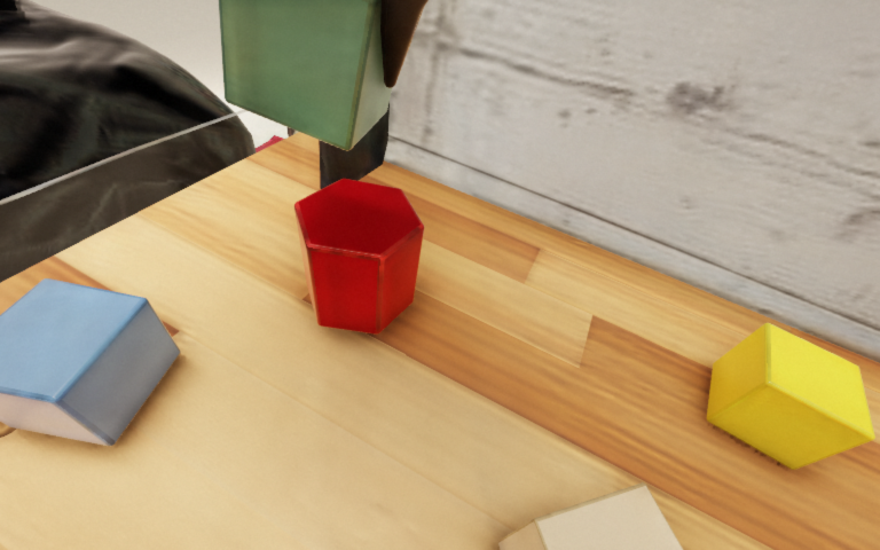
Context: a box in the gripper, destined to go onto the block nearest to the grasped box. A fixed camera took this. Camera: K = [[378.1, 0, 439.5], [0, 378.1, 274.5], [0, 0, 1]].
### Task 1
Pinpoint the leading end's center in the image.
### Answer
(315, 108)
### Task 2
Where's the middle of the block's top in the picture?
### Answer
(359, 213)
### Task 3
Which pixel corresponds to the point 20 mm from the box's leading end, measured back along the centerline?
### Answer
(324, 17)
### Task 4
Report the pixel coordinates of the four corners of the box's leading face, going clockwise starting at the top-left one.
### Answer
(222, 103), (287, 72), (387, 113), (348, 154)
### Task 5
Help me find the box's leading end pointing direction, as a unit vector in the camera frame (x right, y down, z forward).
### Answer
[-0.31, 0.68, 0.66]
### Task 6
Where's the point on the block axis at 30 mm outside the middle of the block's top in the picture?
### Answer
(358, 123)
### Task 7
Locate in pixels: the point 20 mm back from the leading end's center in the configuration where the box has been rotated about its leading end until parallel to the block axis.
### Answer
(306, 14)
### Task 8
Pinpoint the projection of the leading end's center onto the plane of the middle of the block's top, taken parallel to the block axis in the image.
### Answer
(325, 216)
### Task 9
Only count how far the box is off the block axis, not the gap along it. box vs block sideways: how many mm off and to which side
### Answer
10.6 mm, left
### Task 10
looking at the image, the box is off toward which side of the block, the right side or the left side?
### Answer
the left side
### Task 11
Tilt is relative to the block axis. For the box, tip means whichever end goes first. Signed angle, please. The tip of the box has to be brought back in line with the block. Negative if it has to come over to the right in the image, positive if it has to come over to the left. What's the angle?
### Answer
-10°
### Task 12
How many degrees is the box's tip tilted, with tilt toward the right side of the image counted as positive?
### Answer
-10°
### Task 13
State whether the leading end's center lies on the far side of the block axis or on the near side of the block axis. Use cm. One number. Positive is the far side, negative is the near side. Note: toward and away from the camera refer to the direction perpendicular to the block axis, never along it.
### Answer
-0.13
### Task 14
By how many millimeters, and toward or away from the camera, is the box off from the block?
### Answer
1.3 mm toward the camera.
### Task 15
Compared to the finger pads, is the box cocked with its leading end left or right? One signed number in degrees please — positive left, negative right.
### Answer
0
